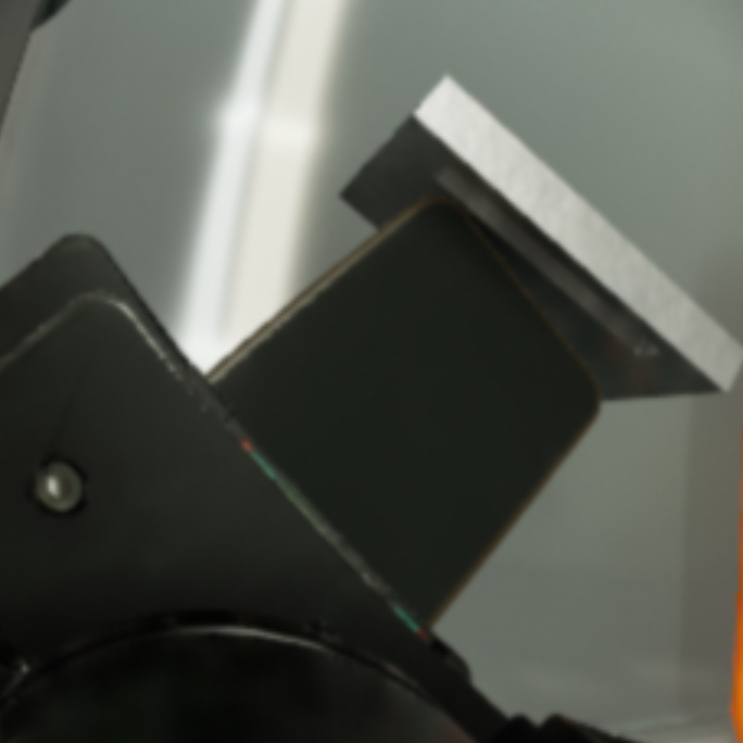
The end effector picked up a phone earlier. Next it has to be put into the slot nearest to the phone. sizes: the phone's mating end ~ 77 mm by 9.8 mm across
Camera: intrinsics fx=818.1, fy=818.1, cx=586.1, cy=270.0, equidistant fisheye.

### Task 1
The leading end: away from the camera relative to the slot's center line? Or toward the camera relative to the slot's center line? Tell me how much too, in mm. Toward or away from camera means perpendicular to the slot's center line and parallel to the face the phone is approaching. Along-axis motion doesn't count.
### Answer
Away, 11.4 mm
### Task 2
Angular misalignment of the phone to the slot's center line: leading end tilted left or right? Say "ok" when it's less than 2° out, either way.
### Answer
Right
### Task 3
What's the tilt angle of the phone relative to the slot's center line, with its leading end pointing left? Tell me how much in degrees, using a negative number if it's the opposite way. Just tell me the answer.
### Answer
-8
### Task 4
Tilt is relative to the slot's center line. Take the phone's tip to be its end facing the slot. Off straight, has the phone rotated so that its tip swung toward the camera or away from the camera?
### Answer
Away from the camera
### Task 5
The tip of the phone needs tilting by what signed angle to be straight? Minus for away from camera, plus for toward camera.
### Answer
+15°
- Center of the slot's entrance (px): (549, 266)
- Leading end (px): (522, 297)
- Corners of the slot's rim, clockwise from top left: (431, 175), (446, 162), (663, 353), (640, 357)
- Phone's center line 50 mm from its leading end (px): (407, 414)
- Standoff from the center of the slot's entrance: 6.9 mm
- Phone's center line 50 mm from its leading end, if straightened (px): (422, 446)
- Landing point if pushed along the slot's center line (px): (535, 278)
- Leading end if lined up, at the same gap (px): (536, 286)
